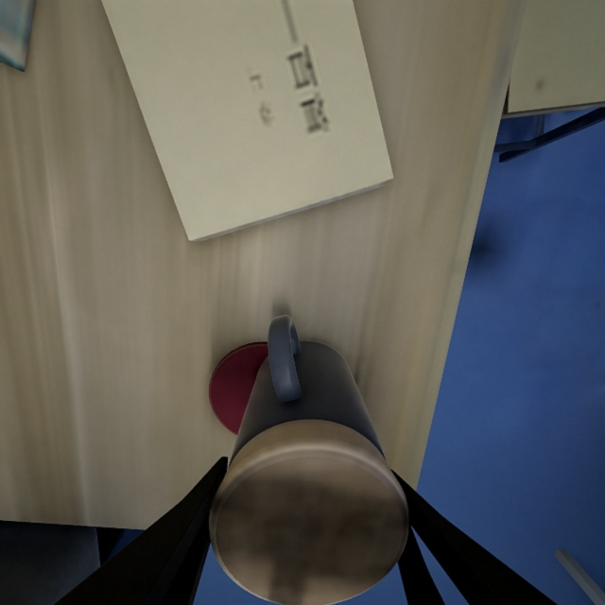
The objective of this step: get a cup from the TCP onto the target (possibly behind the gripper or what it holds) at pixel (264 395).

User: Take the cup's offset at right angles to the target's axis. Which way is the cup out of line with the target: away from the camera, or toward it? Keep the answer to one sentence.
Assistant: It is out of line toward the camera.
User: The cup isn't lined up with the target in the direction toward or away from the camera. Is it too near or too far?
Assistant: Too near
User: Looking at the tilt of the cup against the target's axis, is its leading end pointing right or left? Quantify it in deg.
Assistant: 0°
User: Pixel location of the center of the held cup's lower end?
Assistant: [304, 386]
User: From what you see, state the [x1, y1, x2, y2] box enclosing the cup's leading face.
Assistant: [256, 340, 352, 428]
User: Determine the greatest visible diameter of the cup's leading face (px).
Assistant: 96 px
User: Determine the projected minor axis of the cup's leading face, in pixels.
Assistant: 88 px
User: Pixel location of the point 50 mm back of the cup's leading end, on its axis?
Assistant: [306, 430]
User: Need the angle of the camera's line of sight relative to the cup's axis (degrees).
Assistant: 32°
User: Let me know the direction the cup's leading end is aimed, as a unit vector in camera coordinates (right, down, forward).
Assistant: [-0.02, -0.21, 0.98]
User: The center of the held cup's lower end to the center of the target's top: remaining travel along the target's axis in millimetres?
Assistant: 1.8 mm
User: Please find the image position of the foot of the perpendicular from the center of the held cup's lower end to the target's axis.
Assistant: [263, 397]
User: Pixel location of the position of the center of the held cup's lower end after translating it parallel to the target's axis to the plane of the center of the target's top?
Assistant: [304, 385]
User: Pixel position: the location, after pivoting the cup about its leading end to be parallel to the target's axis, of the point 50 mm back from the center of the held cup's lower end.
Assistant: [306, 430]
